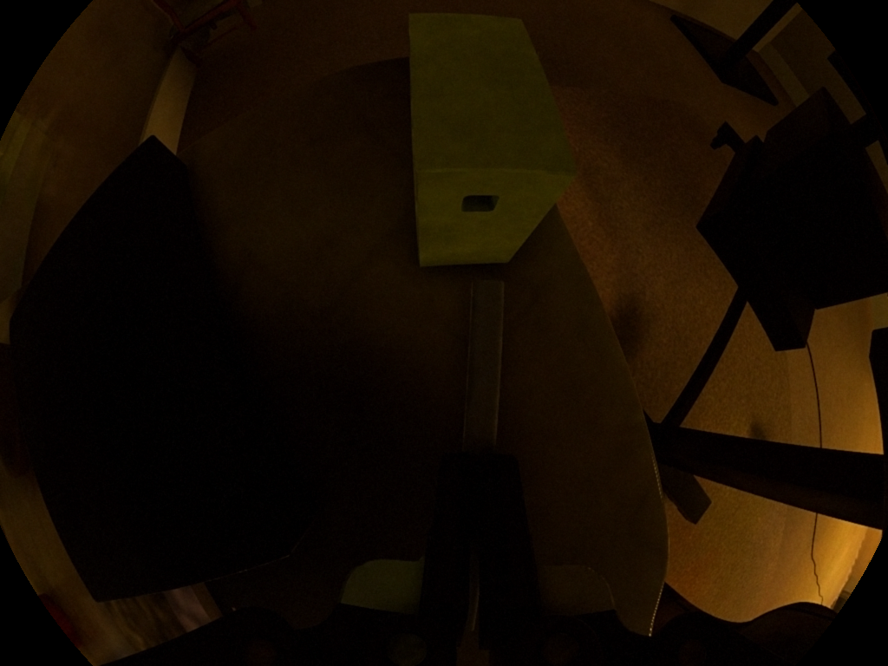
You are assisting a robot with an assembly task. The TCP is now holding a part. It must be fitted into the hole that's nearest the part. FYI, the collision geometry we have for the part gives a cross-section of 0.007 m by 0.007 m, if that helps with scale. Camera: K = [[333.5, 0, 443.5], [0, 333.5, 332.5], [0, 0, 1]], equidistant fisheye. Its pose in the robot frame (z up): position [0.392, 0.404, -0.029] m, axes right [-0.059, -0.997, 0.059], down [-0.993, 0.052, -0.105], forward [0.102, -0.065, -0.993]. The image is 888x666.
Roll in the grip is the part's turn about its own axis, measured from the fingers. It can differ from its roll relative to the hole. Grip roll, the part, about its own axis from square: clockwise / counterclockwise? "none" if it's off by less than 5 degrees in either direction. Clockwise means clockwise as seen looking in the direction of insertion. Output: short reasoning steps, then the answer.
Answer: Across its leading end, its midline runs from [472, 282] to [502, 284]
Square in the fingers, that would run from [472, 283] to [502, 284]
So it's rolled about 2° clockwise
Answer: none

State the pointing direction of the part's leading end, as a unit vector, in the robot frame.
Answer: [0.99, -0.11, 0.03]

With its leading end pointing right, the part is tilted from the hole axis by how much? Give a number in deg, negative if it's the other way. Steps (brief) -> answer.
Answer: Leading end at [487, 283]
50 mm back along its center line: [474, 497]
If it were straight, that would be at [503, 498]
The difference has a component of 28.8 px left
At about 4.28 px/mm, that's 28.8 / 4.28 = 6.7 mm
Its tail end leans asin(6.7 / 50) = 8° that way, so its leading end points right
Answer: 8

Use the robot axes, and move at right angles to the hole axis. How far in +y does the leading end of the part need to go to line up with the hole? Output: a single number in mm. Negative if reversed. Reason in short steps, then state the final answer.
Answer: Move right ≈ 0.4 mm, along [0.02, -0.98, 0.21]
Move away from the camera ≈ -9.0 mm, along [0.00, -0.21, -0.98]
y: 0.4 × -0.98 + -9.0 × -0.21 = 1.5 mm
Answer: 1.5

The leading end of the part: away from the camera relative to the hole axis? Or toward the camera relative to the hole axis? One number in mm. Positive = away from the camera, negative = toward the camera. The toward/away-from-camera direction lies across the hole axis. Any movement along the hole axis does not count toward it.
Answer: 9.0

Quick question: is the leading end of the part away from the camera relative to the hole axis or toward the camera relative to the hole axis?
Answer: away
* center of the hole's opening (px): [479, 203]
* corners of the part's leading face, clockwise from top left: [473, 279], [504, 281], [500, 288], [471, 286]
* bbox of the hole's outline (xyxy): [459, 195, 500, 212]
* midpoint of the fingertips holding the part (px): [475, 483]
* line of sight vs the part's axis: 77 degrees
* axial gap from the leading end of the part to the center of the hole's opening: 15.9 mm
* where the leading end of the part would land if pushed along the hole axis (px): [480, 220]
